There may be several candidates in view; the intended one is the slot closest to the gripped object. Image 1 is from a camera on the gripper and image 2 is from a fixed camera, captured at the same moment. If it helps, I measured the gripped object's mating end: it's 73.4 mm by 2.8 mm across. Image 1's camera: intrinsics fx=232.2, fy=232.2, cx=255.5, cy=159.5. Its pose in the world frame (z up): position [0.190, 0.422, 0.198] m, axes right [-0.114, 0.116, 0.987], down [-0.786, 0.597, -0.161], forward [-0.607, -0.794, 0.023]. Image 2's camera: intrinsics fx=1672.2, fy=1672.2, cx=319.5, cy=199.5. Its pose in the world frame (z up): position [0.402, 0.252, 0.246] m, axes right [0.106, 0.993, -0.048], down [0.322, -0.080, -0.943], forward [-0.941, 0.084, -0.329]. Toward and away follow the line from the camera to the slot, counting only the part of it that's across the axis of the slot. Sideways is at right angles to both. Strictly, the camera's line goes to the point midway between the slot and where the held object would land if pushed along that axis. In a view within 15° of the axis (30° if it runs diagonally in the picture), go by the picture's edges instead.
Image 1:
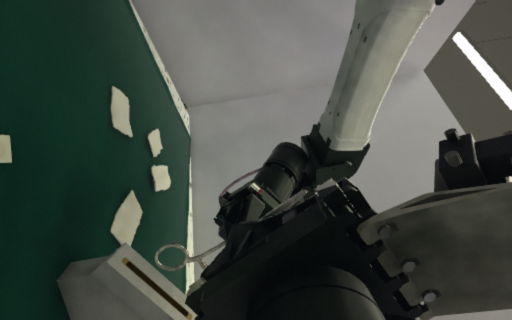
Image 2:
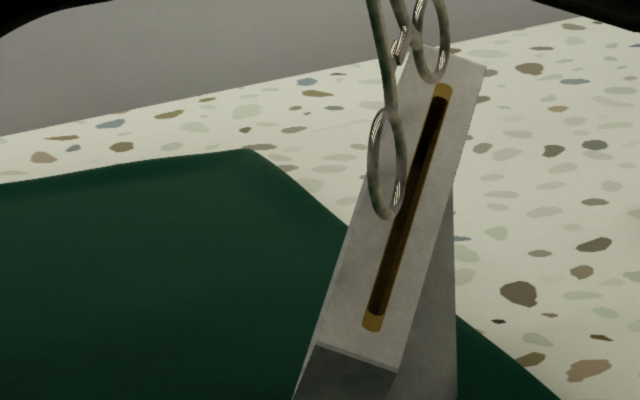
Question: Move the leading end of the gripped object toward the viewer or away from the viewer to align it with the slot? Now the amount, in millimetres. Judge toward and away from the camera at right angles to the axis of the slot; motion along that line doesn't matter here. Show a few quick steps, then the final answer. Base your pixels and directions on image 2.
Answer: Image 2: leading end at (420, 136), slot at (409, 200)
Image 1: leading end at (177, 285), slot at (158, 289)
Let g be the gap along the axis, d the offset away from image 2's camera, and s the offset to the right in image 2
s ≈ -4.1 mm
In image 2 it looks 16.7 mm out along the axis: 0.58 g + 0.82 d + 0.01 s = 16.7
In image 1 it looks 3.8 mm across the axis (down is positive): 0.9 d + 0.44 s = 3.8
Solving: g = 20.1 mm, d = 6.2 mm
Answer: toward, 6.2 mm
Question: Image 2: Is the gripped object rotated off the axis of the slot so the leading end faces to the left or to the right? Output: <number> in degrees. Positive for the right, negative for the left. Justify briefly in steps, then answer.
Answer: Leading end at (420, 136)
30 mm back along its center line: (397, 51)
If it were straight, that would be at (449, 68)
The difference has a component of 55.0 px to the left
At about 4.01 px/mm, that's 55.0 / 4.01 = 13.7 mm
Its back end leans asin(13.7 / 30) = 27° that way, so its leading end points to the right
Answer: 27
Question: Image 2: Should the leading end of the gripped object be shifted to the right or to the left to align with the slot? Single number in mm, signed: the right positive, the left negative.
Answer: 4.1
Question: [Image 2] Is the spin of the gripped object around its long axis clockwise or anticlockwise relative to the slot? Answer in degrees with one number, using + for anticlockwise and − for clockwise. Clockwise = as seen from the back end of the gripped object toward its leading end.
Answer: 0
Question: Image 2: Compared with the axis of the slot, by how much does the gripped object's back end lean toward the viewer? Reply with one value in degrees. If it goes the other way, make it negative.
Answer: -3
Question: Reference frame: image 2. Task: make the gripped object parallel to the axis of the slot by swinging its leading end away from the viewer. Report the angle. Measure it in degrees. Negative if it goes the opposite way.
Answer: 3
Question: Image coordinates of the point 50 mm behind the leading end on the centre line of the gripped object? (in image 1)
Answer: (222, 252)
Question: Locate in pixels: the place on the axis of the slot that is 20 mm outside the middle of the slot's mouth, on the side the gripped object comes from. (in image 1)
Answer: (169, 284)
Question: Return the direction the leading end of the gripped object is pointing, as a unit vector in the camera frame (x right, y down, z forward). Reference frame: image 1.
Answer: [-0.80, 0.60, 0.04]
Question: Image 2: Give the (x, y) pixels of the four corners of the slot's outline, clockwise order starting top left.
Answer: (433, 94), (448, 99), (382, 317), (366, 311)
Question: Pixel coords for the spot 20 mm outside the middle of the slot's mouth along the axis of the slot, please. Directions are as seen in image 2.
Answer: (427, 160)
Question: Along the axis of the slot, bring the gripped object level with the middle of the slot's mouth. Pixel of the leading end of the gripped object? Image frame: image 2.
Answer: (403, 177)
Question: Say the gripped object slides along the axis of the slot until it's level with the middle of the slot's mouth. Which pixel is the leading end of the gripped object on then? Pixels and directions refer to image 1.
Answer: (166, 290)
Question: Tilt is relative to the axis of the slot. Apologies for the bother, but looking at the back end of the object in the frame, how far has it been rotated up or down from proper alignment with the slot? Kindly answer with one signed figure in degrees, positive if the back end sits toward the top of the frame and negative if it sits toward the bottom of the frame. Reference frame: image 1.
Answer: +10°
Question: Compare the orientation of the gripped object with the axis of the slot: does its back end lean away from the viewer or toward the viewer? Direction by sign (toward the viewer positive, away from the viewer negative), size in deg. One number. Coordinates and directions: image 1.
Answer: -26
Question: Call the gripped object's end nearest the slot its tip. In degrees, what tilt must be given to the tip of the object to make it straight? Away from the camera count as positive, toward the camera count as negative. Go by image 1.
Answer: +26°
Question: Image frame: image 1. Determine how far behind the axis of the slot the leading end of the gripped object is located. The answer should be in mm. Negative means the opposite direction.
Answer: 6.5
